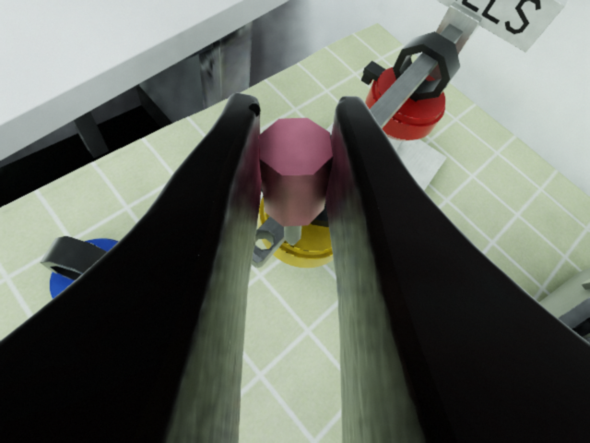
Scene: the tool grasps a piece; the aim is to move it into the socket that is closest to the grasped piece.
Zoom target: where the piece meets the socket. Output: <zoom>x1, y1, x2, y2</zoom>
<zoom>250, 200, 360, 310</zoom>
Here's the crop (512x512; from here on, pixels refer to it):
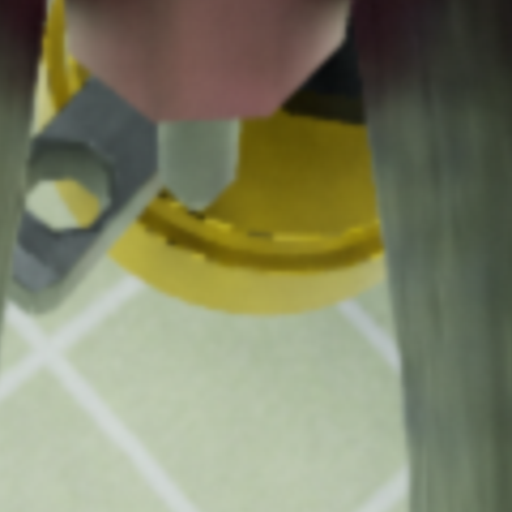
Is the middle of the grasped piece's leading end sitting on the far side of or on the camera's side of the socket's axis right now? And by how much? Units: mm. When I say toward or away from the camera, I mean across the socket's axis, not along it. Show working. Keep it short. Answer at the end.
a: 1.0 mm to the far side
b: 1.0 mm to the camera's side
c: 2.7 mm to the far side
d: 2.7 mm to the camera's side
Bottom at [195, 197], socket at [67, 185]
Gap along the axis ≈ 10.5 mm
Pushed straight in, it lands at [174, 252]
Its miss has a component of 34.1 px towards the camera
Scale that way ≈ 12.41 px/mm
Offset = 34.1 / 12.41 = 2.7 mm
=> d
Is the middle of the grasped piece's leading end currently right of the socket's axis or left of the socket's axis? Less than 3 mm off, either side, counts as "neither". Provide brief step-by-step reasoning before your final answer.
Bottom at [195, 197], socket at [67, 185]
Gap along the axis ≈ 10.5 mm
Pushed straight in, it lands at [174, 252]
Its miss has a component of 122.0 px right
Scale that way ≈ 13.36 px/mm
Offset = 122.0 / 13.36 = 9.1 mm
=> Right
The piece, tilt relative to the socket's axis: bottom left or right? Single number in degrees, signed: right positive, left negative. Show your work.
Bottom at [195, 197]
20 mm back along its center line: [200, 54]
If it were straight, that would be at [246, 63]
The difference has a component of 46.4 px left
At about 17.04 px/mm, that's 46.4 / 17.04 = 2.7 mm
Its rear end leans asin(2.7 / 20) = 8° that way, so its bottom points right
=> 8
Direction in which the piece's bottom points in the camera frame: [-0.02, 0.47, 0.88]
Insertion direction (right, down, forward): [-0.16, 0.44, 0.88]
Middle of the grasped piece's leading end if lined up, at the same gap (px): [79, 125]
